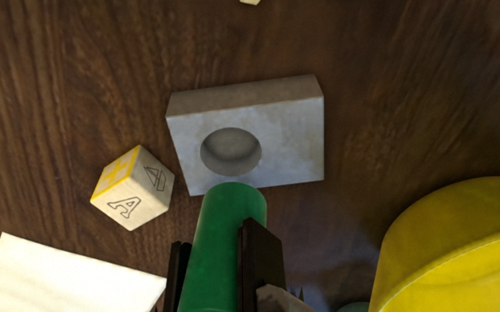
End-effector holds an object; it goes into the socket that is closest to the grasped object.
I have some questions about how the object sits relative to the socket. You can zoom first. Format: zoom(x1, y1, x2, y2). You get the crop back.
zoom(100, 22, 390, 312)
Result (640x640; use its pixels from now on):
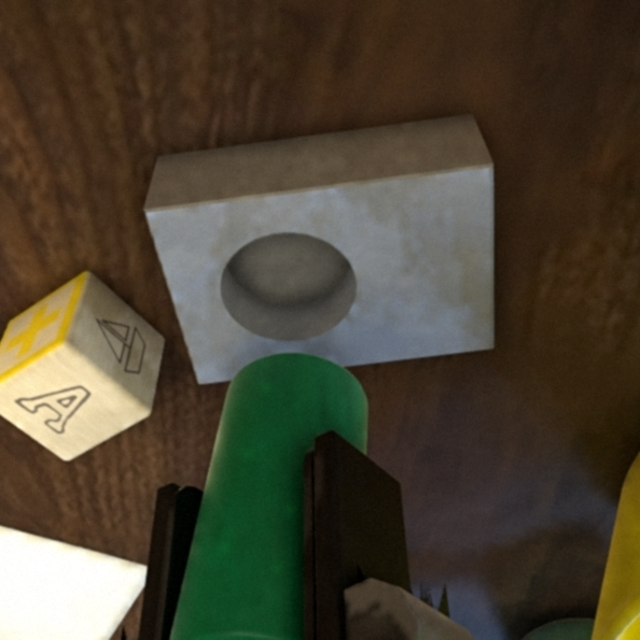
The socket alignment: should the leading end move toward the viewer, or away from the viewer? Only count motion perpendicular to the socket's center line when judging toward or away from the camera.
toward
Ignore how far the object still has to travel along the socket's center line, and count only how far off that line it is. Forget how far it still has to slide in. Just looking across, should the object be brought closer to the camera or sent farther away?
closer
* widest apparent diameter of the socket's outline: 136 px
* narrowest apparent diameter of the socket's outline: 108 px
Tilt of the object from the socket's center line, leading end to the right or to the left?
right
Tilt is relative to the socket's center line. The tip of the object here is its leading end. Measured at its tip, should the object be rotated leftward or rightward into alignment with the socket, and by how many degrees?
Leftward, 6°
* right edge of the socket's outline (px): (356, 289)
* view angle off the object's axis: 46°
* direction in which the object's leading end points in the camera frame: [0.06, -0.62, 0.78]
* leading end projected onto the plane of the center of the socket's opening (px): (296, 325)
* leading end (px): (297, 402)
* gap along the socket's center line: 25 mm
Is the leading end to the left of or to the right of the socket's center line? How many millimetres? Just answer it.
right, 2 mm
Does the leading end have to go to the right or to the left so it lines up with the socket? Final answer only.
left
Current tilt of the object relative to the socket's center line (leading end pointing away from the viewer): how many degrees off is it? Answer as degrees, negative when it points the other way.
-1
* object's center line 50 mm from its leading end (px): (267, 629)
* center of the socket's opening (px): (288, 289)
